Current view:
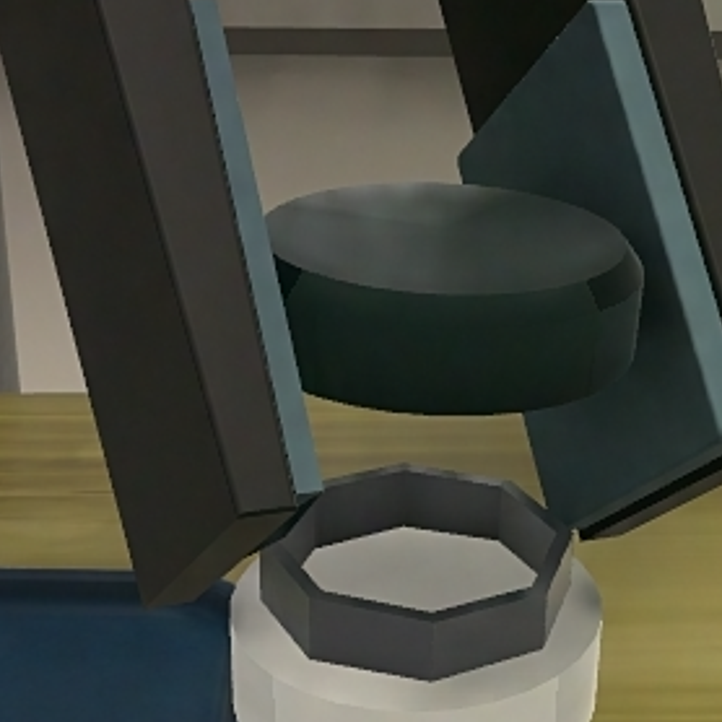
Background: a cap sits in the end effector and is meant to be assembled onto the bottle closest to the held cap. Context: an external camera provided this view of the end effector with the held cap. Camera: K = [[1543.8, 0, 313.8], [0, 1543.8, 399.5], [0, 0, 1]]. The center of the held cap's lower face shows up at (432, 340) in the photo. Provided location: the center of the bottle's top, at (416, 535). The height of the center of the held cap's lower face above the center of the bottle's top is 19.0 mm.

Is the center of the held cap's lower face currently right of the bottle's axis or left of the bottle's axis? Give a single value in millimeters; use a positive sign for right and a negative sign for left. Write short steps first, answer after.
Bottom at (432, 340), bottle at (416, 535)
Gap along the axis ≈ 19.0 mm
Pushed straight on, it lands at (425, 546)
Its miss has a component of 8.9 px right
Scale that way ≈ 11.73 px/mm
Offset = 8.9 / 11.73 = 0.8 mm
=> +0.8
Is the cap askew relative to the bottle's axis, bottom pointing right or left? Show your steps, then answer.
Bottom at (432, 340)
10 mm back along its center line: (443, 219)
If it were straight, that would be at (436, 220)
The difference has a component of 7.4 px right
At about 13.02 px/mm, that's 7.4 / 13.02 = 0.6 mm
Its top leans asin(0.6 / 10) = 3° that way, so its bottom points left
=> Left
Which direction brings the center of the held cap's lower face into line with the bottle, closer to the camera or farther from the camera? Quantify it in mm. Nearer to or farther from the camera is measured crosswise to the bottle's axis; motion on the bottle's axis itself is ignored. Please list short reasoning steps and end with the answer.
Bottom at (432, 340), bottle at (416, 535)
Gap along the axis ≈ 19.0 mm
Pushed straight on, it lands at (425, 546)
Its miss has a component of 10.5 px closer to the camera
Scale that way ≈ 5.9 px/mm
Offset = 10.5 / 5.9 = 1.8 mm
=> Farther, 1.8 mm
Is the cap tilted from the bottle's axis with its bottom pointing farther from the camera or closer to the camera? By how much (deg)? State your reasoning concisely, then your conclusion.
Bottom at (432, 340)
10 mm back along its center line: (443, 219)
If it were straight, that would be at (436, 220)
The difference has a component of 0.8 px farther from the camera
At about 4.11 px/mm, that's 0.8 / 4.11 = 0.2 mm
Its top leans asin(0.2 / 10) = 1° that way, so its bottom points closer to the camera
=> Closer, 1°
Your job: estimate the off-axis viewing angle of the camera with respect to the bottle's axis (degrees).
60°
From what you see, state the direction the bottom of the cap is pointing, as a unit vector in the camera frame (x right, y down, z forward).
[-0.06, 0.91, 0.41]
